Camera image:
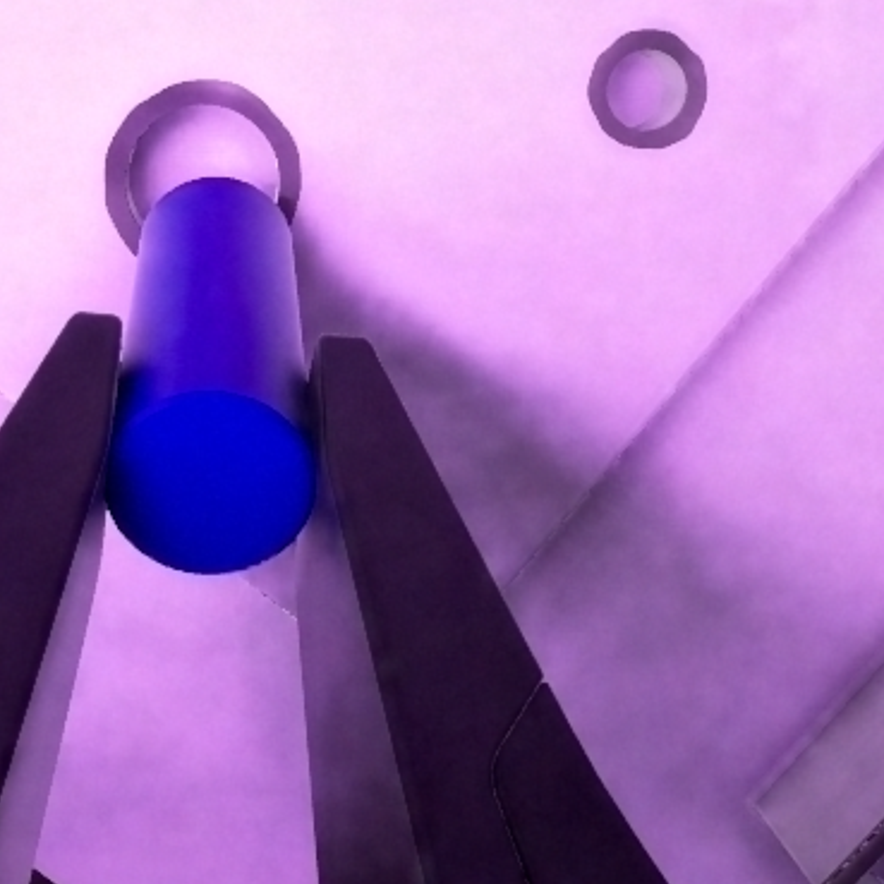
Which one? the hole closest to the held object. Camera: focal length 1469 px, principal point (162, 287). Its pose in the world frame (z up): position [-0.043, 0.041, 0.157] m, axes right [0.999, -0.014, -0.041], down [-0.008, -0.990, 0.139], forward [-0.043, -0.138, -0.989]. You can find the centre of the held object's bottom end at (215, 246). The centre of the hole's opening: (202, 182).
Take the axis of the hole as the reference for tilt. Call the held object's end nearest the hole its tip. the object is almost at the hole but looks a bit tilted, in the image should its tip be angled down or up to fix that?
its tip should be angled down.
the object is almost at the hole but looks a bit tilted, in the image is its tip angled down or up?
its tip is angled up.
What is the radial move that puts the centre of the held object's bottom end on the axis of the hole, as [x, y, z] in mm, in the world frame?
[-1.5, 6.3, 0.0]
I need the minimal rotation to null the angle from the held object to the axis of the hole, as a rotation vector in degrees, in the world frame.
[-15, 0, 0]
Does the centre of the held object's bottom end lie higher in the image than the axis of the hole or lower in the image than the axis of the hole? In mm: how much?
6 mm lower
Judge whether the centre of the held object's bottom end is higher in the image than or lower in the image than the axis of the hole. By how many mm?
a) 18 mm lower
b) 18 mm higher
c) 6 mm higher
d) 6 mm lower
d
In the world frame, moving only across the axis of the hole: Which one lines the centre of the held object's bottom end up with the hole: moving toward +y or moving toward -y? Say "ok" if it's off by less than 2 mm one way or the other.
+y
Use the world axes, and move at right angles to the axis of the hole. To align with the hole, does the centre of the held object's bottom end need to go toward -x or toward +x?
-x
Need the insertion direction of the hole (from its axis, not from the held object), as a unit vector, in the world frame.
[0.00, 0.00, -1.00]
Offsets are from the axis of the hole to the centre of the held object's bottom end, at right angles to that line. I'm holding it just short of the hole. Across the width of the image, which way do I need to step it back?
To the left.
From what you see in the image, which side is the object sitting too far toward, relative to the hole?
The right
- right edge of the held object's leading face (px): (292, 247)
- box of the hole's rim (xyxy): [124, 104, 279, 259]
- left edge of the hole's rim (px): (124, 182)
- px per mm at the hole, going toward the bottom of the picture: 9.1
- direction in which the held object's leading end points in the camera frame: [0.04, -0.39, 0.92]
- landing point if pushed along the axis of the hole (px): (216, 239)
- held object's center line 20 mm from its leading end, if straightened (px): (214, 271)
